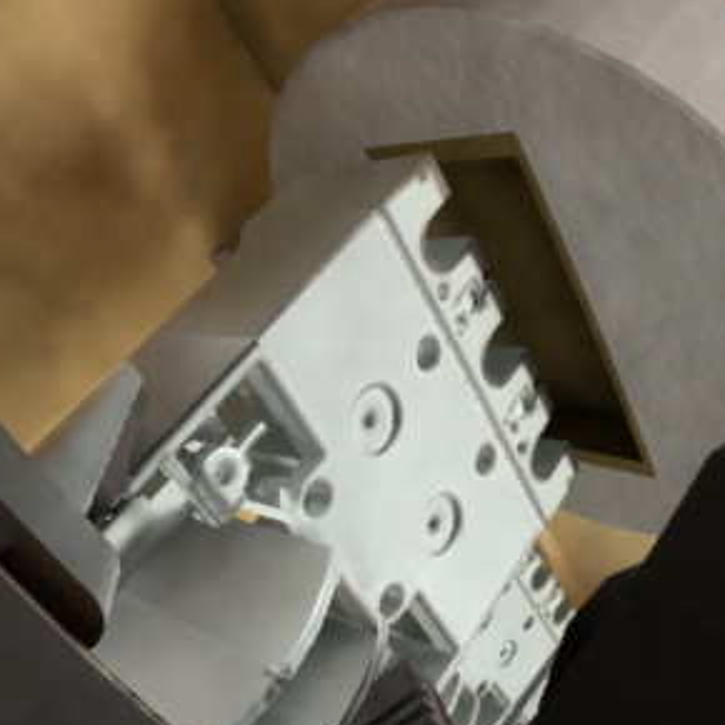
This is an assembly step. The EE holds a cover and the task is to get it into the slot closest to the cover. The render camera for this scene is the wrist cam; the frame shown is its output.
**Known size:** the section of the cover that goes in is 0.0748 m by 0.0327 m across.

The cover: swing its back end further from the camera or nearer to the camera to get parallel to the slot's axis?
Further
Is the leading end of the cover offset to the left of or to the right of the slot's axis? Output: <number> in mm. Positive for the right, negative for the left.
-11
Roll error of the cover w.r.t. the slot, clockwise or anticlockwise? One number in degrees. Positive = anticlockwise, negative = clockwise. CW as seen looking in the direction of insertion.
0
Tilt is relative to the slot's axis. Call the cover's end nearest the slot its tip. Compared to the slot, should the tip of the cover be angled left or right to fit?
Right.
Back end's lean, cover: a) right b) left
a
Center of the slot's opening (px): (521, 321)
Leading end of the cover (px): (446, 327)
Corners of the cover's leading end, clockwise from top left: (298, 174), (430, 151), (579, 468), (455, 452)
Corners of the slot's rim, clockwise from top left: (380, 167), (515, 155), (644, 462), (521, 437)
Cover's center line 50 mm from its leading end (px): (292, 524)
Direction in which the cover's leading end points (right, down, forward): [0.60, -0.59, 0.54]
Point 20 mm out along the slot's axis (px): (466, 390)
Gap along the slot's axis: 13 mm
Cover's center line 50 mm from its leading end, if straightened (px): (274, 518)
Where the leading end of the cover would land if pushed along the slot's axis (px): (484, 284)
